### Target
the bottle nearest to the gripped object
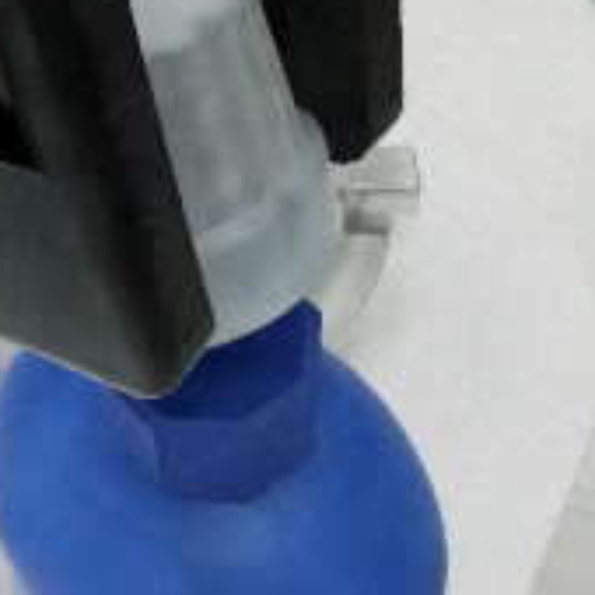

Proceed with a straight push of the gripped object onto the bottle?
No. Swing the gripped object's top 14.3° right and 9.2° closer to the camera, pivoting on its lower end. Shift the gripped object 0.8 mm right and 6.5 mm closer to the camera. Then push it straight on.

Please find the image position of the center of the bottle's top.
[212, 340]

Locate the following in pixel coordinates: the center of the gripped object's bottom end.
[200, 254]

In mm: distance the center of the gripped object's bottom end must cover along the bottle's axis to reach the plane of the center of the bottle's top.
3.6 mm

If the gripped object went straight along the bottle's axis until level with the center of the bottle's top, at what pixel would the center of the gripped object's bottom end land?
[201, 282]
